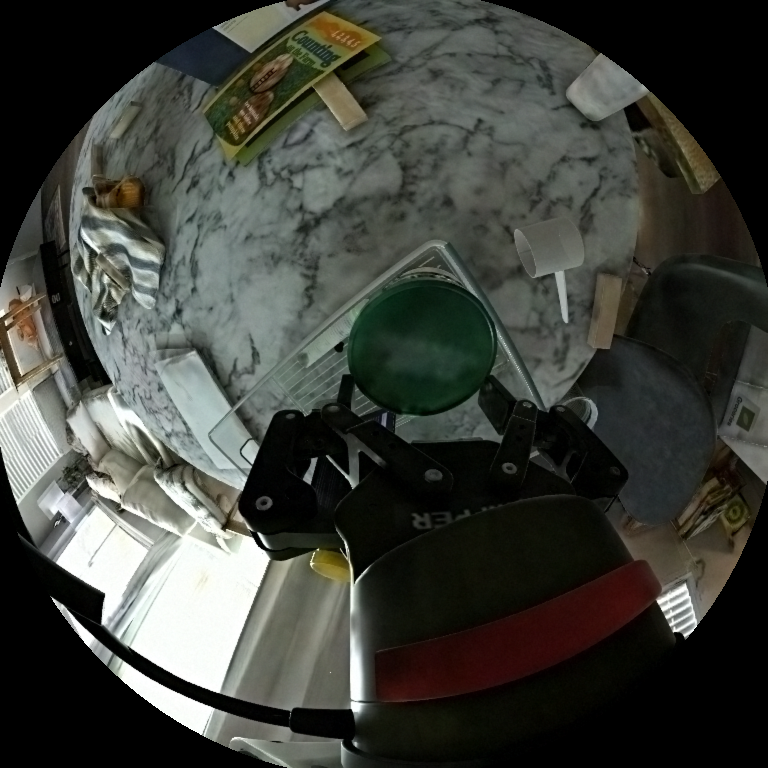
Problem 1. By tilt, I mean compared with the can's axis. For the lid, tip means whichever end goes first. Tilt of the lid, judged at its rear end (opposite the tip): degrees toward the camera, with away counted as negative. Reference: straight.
-5.0°
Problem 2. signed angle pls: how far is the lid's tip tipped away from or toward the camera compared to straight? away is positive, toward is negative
-5.0°
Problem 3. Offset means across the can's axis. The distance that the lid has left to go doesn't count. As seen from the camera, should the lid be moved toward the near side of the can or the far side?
far
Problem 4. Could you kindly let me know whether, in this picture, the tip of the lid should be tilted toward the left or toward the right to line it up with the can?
The tip should be tilted toward the right.
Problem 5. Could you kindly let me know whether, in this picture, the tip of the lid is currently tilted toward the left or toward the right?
The tip is tilted toward the left.
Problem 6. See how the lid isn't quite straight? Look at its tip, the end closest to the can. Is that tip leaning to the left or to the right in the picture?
Left
